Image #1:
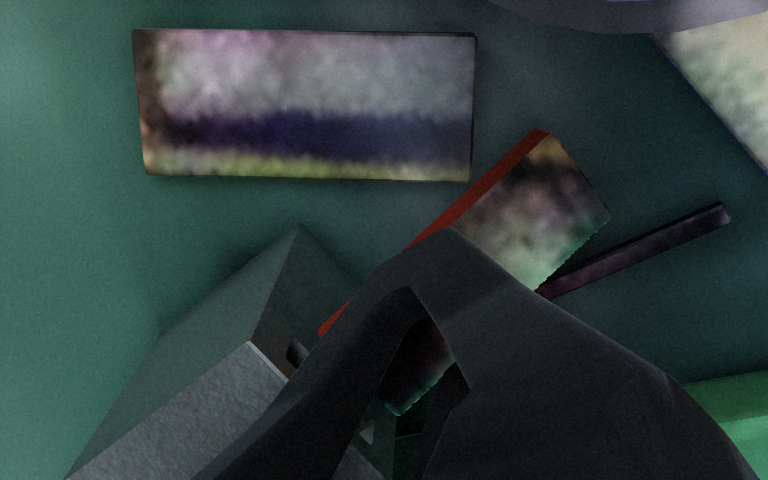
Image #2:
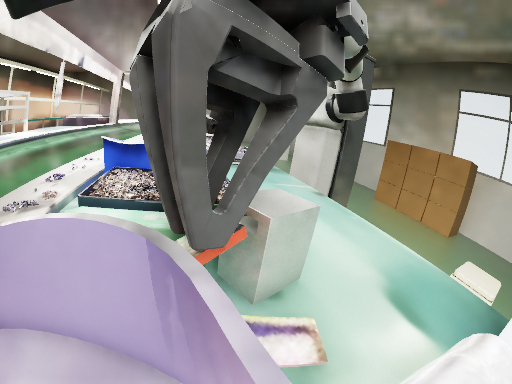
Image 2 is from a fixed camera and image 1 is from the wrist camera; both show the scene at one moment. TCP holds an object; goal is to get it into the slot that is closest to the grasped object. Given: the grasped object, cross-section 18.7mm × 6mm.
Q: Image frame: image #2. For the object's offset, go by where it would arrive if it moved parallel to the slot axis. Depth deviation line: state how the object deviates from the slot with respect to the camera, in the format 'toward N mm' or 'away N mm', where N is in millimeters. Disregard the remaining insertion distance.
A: away 3 mm
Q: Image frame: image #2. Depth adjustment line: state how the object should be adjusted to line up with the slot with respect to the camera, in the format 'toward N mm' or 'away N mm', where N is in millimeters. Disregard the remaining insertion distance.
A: toward 3 mm
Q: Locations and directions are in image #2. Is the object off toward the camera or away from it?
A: away
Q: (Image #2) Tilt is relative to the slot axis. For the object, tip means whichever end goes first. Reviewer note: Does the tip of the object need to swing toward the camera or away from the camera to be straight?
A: The tip needs to swing 9° away from the camera.
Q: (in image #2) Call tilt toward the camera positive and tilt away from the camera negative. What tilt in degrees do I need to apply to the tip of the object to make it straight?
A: -9°
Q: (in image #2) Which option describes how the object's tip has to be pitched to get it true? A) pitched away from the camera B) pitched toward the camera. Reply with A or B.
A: A
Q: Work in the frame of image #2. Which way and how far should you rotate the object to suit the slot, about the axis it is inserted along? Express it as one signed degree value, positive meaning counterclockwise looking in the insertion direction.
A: -10°
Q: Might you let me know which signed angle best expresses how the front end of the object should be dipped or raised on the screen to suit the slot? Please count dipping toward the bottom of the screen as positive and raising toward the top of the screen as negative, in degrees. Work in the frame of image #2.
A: +16°
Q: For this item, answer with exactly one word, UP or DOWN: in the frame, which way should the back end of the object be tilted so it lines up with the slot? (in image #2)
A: UP
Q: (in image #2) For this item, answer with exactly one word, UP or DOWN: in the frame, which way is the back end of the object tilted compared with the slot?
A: DOWN
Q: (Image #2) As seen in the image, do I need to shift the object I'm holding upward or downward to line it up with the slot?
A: upward
